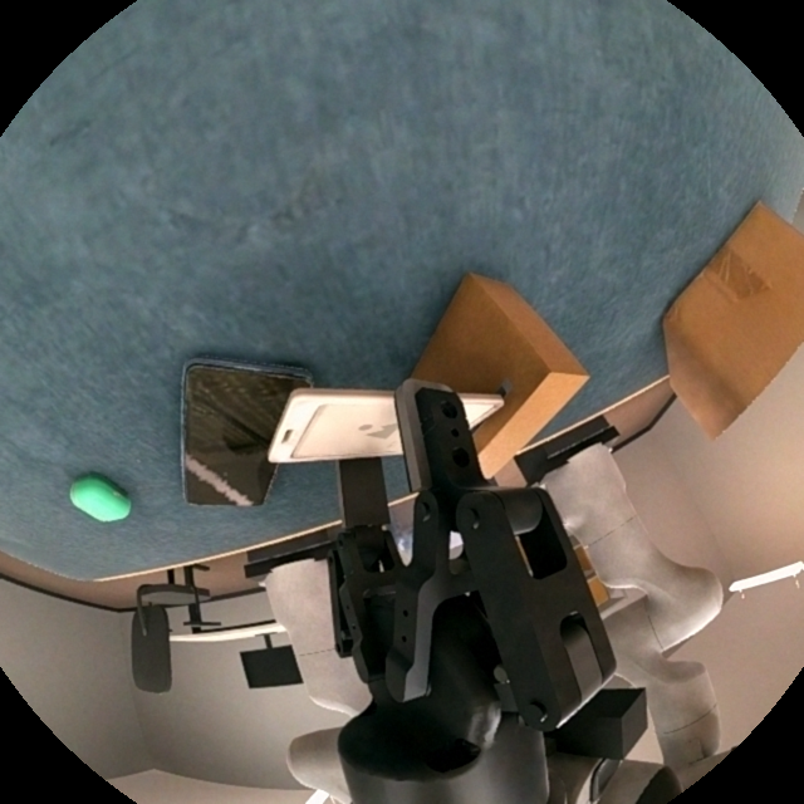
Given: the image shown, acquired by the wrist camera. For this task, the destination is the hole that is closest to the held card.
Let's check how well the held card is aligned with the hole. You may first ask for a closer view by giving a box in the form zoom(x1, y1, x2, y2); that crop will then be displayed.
zoom(170, 190, 570, 590)
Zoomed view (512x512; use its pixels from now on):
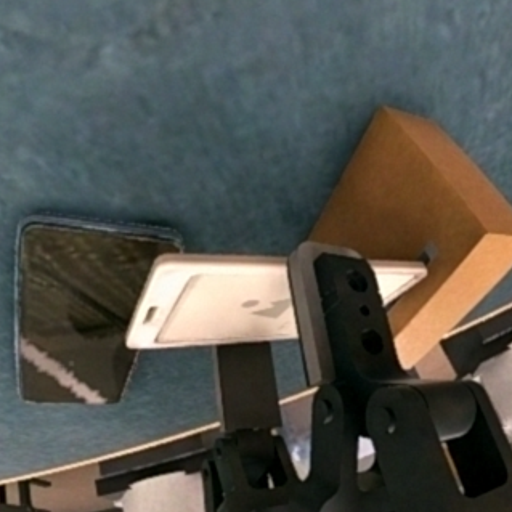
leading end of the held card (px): (381, 301)
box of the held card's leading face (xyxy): [342, 262, 430, 333]
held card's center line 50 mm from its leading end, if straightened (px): (266, 307)
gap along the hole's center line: 3.1 mm
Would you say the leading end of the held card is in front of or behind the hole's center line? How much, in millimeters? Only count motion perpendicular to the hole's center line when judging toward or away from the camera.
behind, 0.9 mm
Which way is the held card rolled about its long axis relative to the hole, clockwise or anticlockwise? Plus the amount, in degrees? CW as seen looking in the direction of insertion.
clockwise, 12°
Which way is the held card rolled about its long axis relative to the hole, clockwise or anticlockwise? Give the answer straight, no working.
clockwise
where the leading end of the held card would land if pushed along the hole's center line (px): (387, 301)
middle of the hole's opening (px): (389, 302)
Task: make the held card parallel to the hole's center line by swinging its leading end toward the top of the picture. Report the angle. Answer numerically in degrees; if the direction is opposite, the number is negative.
0
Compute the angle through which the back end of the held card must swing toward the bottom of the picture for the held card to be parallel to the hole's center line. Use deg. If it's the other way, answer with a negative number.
0
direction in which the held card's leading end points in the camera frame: [0.84, 0.01, 0.54]
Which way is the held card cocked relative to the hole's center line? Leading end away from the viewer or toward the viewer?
away
